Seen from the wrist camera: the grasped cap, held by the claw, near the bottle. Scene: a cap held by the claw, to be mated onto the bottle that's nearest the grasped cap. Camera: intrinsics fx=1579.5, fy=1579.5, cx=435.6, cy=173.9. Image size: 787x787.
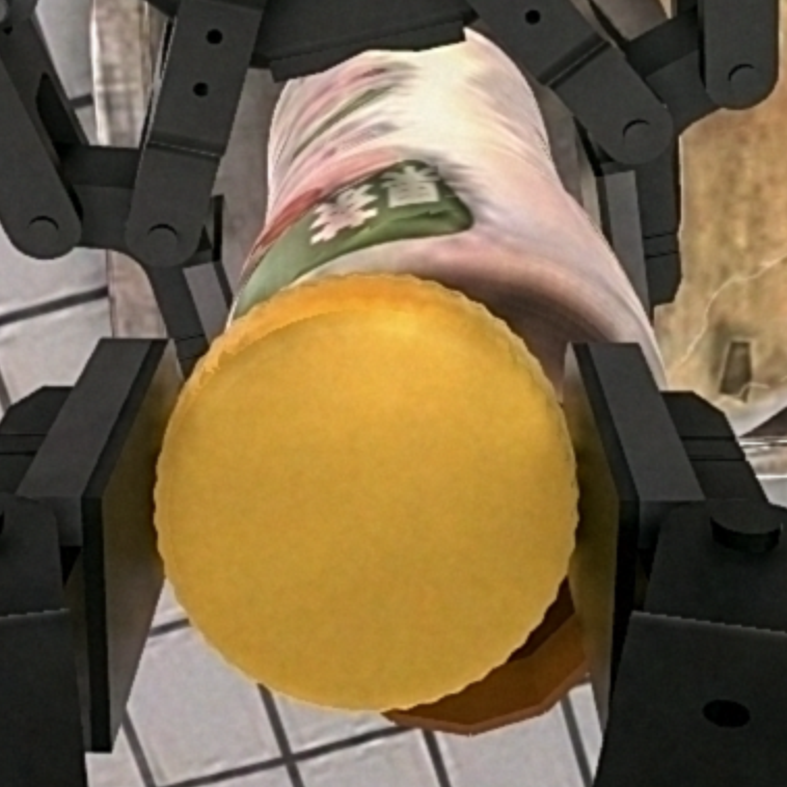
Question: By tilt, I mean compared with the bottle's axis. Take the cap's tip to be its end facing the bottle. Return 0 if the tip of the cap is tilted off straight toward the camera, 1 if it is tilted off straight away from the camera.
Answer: 1
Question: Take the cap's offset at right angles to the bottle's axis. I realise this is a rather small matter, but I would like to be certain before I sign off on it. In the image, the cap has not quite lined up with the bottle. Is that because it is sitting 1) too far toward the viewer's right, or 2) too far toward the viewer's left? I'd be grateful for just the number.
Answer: 2
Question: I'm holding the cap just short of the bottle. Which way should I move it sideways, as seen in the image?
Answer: Right.
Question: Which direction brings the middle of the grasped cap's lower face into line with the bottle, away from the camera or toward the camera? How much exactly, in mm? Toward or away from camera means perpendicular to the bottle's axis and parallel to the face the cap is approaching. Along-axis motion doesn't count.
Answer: 22.4 mm away
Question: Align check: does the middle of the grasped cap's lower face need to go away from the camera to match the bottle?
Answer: yes
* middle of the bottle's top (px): (465, 600)
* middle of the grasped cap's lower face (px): (368, 470)
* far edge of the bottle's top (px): (475, 736)
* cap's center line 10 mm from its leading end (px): (367, 500)
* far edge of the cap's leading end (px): (385, 664)
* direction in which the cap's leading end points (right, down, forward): [-0.03, -0.10, 0.99]
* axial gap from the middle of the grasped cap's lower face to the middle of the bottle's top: 12.4 mm
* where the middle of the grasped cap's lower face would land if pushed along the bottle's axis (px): (367, 419)
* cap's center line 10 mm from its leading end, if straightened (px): (369, 517)
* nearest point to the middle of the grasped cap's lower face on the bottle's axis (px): (473, 663)
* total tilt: 9 degrees
